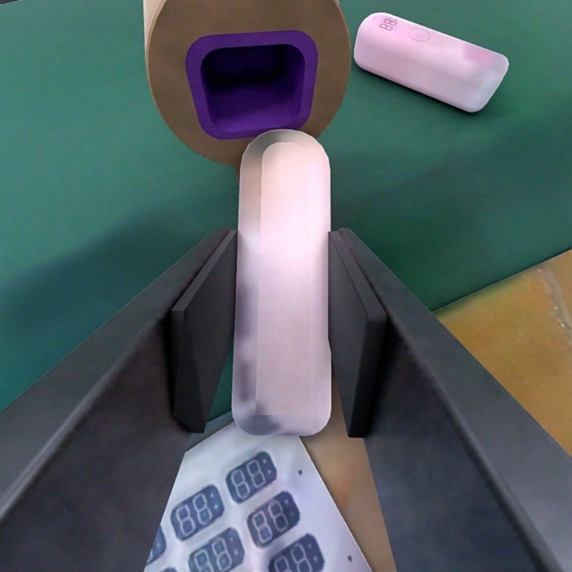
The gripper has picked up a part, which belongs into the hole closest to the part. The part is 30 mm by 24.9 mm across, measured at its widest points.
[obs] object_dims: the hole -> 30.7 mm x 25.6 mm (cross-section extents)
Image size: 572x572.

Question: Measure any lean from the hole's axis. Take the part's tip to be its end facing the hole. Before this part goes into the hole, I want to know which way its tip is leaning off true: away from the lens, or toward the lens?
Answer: Toward the lens

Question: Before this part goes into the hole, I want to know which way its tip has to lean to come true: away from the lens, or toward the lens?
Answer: Away from the lens

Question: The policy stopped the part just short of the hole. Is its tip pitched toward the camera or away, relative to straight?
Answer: Its tip is pitched toward the camera.

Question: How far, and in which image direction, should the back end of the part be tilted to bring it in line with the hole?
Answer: 14.5° to the right

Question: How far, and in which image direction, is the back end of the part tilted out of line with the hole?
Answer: 14.5° to the left

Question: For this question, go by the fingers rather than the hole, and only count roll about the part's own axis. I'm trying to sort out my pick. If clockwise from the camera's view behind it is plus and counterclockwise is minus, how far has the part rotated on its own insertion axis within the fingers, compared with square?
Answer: 2.8°

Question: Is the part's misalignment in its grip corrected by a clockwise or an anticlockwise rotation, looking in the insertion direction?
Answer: Anticlockwise

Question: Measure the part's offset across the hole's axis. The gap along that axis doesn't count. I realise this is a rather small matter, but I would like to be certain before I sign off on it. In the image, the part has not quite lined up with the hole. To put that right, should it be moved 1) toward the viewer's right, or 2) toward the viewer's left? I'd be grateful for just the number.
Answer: 2

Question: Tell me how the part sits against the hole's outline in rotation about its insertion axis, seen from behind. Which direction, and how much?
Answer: Counterclockwise, 1.7 degrees

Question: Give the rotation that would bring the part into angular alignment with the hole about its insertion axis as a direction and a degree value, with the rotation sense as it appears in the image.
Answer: clockwise 1.7 deg

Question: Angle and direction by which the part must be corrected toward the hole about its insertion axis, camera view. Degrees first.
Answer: 1.7° clockwise

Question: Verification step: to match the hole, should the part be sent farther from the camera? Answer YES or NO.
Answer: NO

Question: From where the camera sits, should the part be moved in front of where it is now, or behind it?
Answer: in front
